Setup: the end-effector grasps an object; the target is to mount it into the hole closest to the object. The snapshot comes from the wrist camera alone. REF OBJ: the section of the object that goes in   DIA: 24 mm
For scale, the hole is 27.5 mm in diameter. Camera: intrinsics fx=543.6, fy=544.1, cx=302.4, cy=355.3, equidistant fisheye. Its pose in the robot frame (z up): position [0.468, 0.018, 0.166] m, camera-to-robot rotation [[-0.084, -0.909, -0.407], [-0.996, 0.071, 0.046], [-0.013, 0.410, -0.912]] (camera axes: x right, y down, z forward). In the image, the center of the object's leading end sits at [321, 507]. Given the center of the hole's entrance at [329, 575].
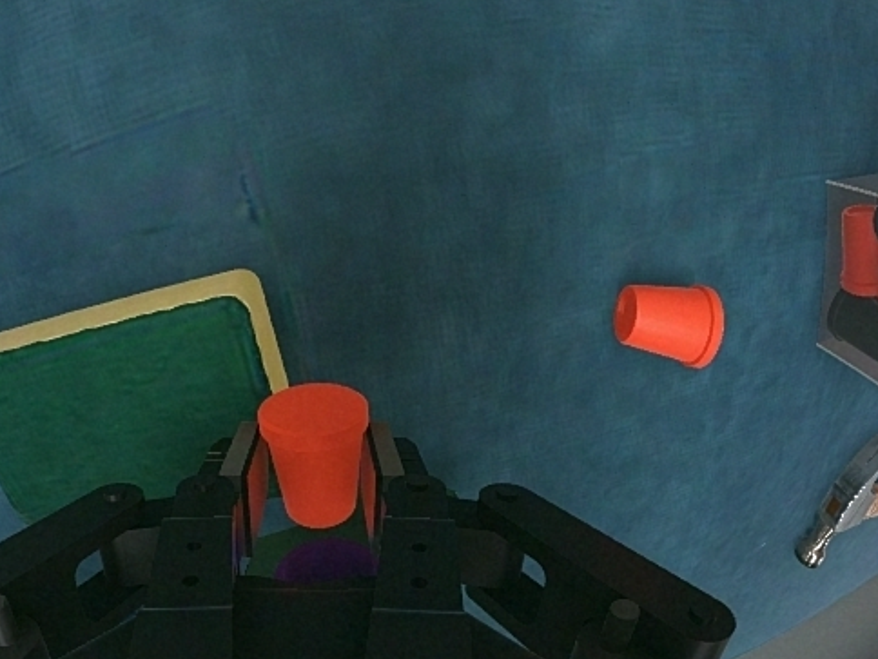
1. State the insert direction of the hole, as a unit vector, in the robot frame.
[-1.00, 0.00, 0.00]
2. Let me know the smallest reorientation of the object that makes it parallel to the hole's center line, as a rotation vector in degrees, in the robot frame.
[0, -2, 0]
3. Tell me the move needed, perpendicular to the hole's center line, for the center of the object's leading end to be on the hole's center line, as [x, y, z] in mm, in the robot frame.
[0.0, -1.2, 11.1]
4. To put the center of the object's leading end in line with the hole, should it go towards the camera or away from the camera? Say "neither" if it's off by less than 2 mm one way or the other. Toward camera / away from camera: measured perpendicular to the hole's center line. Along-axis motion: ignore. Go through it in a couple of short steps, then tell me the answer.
Leading end at [321, 507], hole at [329, 575]
Gap along the axis ≈ 17.9 mm
Pushed straight in, it lands at [324, 549]
Its miss has a component of 25.6 px away from the camera
Scale that way ≈ 2.3 px/mm
Offset = 25.6 / 2.3 = 11.1 mm
Answer: Towards
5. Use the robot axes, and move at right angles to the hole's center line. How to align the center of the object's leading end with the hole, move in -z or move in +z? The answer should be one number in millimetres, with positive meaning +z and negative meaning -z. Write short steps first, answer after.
Move right ≈ 0.8 mm, along [0.00, -1.00, -0.04]
Move away from the camera ≈ -11.1 mm, along [0.00, 0.04, -1.00]
z: 0.8 × -0.04 + -11.1 × -1.0 = 11.1 mm
Answer: 11.1
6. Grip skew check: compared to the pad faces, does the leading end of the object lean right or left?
Right
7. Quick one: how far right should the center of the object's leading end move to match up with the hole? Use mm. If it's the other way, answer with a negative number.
0.8
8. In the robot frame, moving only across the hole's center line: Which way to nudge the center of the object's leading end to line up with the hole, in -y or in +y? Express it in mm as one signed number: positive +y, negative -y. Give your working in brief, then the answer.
Move right ≈ 0.8 mm, along [0.00, -1.00, -0.04]
Move away from the camera ≈ -11.1 mm, along [0.00, 0.04, -1.00]
y: 0.8 × -1.0 + -11.1 × 0.04 = -1.2 mm
Answer: -1.2
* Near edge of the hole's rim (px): [332, 610]
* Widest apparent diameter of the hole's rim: 92 px
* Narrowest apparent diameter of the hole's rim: 66 px
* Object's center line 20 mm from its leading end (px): [316, 450]
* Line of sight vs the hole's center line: 43 degrees
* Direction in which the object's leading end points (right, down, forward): [0.08, 0.92, 0.38]
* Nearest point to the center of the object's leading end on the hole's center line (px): [325, 532]
